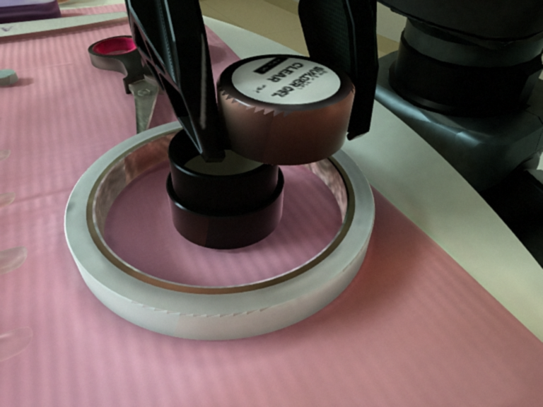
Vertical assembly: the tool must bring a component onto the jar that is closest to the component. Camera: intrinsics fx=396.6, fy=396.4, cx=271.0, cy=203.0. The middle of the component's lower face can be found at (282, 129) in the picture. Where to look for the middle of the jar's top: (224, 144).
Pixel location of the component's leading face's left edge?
(218, 129)
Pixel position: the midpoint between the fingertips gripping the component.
(288, 152)
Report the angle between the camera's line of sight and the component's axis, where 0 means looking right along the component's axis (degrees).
59
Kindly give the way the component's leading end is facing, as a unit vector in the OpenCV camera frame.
[-0.03, 0.75, 0.66]
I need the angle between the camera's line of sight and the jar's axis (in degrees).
57
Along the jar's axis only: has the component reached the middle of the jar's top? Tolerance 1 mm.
no
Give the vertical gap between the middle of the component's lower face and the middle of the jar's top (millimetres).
4.4
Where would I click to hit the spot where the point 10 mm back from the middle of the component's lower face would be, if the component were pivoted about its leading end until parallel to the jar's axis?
(283, 97)
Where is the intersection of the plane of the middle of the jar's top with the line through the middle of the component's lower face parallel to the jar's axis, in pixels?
(281, 142)
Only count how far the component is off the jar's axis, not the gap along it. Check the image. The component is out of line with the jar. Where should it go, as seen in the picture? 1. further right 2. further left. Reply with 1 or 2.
2
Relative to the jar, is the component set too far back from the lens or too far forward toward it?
Too far back from the lens, 1.2 mm.
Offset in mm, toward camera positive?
-1.2 mm
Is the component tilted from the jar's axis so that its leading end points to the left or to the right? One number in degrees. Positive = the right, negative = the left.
-1
